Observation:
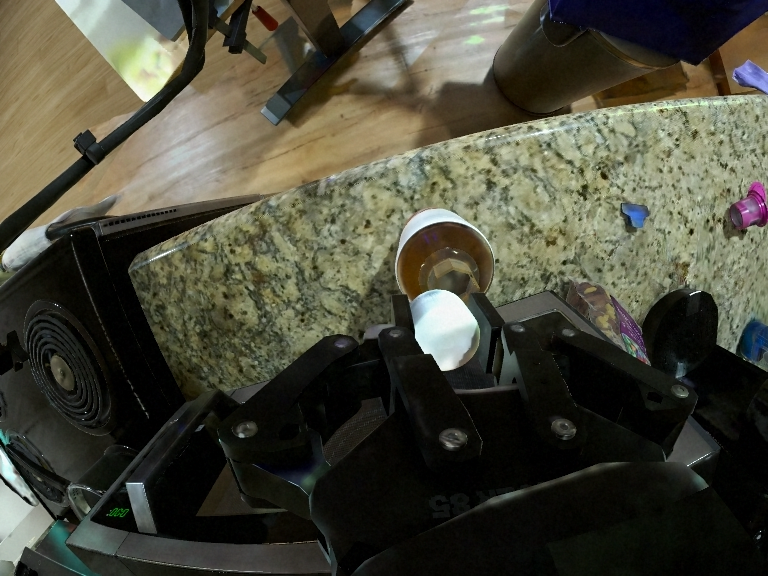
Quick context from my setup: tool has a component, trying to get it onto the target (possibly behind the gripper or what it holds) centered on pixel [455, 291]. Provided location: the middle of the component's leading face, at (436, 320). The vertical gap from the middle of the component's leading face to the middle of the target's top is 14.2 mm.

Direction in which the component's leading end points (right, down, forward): [-0.02, -0.31, 0.95]
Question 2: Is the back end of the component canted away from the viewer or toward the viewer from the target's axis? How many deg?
3.4° away
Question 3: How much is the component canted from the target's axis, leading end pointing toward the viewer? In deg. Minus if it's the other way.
3.4
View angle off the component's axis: 25.0°
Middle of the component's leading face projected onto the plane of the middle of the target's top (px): (434, 309)
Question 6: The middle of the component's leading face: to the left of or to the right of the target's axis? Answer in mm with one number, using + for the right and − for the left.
-12.7
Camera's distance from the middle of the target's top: 18.5 cm
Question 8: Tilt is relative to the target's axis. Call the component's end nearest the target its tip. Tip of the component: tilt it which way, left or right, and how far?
4.2° to the right
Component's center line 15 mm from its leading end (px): (441, 333)
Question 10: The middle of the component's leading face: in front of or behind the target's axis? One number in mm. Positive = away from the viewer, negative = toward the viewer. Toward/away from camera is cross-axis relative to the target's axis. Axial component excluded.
6.3
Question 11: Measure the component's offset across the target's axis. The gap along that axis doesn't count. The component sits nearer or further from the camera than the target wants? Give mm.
Further, 6.3 mm.
